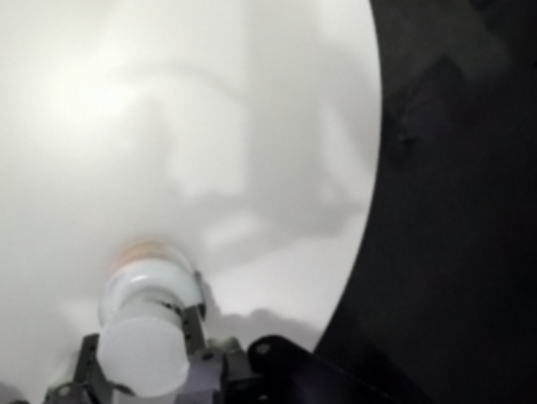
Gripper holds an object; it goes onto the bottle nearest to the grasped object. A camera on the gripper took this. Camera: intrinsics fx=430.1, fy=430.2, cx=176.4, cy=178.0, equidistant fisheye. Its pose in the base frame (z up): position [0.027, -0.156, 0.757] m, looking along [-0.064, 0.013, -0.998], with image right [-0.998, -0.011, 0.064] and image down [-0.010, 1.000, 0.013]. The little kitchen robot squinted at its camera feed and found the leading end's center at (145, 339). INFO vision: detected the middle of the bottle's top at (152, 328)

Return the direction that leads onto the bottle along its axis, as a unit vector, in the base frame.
[0.00, 0.00, -1.00]

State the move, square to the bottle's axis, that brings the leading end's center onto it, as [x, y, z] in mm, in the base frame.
[-3.0, 0.3, 0.0]

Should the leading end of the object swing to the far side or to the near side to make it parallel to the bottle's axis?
far side

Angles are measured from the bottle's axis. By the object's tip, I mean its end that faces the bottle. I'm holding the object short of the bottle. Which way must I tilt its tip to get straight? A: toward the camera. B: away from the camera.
B

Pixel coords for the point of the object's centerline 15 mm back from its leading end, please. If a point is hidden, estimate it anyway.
(145, 358)

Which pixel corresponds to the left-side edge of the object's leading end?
(103, 338)

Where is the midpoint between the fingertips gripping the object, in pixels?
(147, 339)

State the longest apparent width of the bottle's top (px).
69 px

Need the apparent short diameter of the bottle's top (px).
63 px

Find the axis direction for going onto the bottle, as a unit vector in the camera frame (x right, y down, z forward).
[-0.06, -0.01, 1.00]

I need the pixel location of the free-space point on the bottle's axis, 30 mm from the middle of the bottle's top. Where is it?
(153, 355)

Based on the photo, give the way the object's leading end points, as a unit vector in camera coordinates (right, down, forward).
[-0.06, -0.18, 0.98]

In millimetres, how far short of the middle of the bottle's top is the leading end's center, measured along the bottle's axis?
13.8 mm

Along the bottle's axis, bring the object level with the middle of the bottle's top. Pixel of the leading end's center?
(145, 328)
